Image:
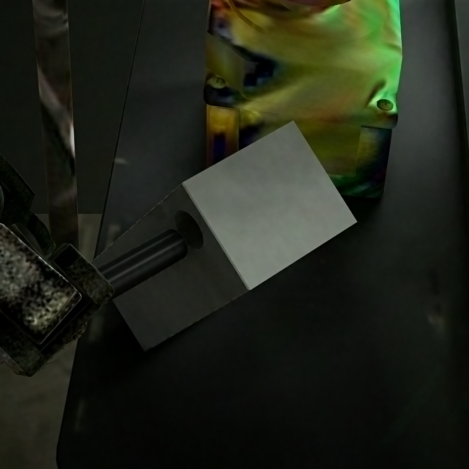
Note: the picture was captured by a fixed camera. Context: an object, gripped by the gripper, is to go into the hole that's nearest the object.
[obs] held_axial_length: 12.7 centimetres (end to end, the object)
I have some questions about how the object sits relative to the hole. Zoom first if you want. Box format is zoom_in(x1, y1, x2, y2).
zoom_in(100, 180, 240, 320)
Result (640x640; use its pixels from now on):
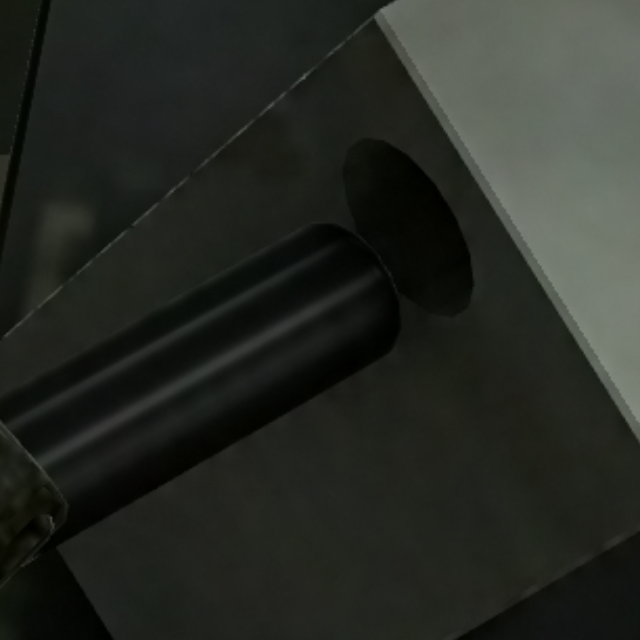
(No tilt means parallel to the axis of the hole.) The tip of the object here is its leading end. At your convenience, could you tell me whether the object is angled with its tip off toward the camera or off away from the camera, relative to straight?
Away
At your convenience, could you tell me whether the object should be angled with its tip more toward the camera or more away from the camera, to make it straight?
Toward
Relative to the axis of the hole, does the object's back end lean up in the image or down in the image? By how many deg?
1 deg up
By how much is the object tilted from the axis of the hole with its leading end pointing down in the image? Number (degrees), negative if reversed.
+1
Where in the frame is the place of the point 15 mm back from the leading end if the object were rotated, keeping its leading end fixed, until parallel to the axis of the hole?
(197, 379)
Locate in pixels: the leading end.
(363, 281)
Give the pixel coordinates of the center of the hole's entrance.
(407, 227)
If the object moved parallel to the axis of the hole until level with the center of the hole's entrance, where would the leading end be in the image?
(405, 256)
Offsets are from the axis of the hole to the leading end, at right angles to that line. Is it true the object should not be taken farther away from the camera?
Yes
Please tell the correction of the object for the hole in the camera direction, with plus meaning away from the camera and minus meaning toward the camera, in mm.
-2.5 mm
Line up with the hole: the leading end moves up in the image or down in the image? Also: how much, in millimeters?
1.7 mm up
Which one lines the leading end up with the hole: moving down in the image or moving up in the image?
up
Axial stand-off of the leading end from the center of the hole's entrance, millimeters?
3.9 mm
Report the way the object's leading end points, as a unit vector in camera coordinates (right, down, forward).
[0.74, -0.43, 0.52]
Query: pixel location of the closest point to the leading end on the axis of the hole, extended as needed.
(365, 252)
